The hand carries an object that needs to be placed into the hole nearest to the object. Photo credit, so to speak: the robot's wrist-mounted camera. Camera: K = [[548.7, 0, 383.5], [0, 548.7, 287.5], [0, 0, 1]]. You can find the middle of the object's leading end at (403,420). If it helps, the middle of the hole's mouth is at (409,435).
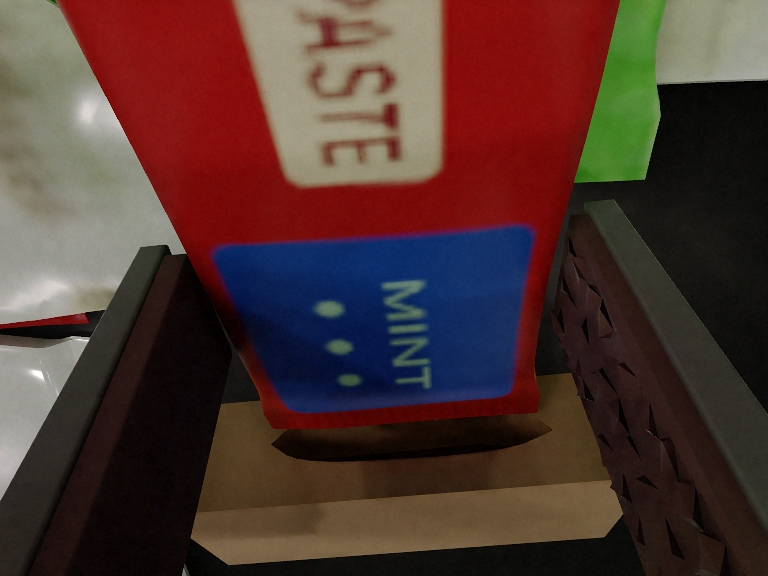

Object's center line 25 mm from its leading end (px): (389,344)
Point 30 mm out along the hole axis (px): (395,347)
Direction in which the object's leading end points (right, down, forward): [0.11, 0.63, 0.77]
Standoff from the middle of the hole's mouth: 2.4 mm
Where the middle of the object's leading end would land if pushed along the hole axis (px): (404,426)
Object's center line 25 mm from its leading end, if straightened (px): (391,346)
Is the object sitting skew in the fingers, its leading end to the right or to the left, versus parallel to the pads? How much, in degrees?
Right, 1°
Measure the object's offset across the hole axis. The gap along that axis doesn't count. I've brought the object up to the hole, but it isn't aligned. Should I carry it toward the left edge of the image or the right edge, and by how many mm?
The right edge, 0.6 mm
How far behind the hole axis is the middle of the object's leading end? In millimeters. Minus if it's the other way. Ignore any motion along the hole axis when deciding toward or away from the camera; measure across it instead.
+2.0
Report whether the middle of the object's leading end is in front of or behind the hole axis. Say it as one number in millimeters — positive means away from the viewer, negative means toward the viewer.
+2.0
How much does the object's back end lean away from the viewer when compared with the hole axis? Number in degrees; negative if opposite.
+1
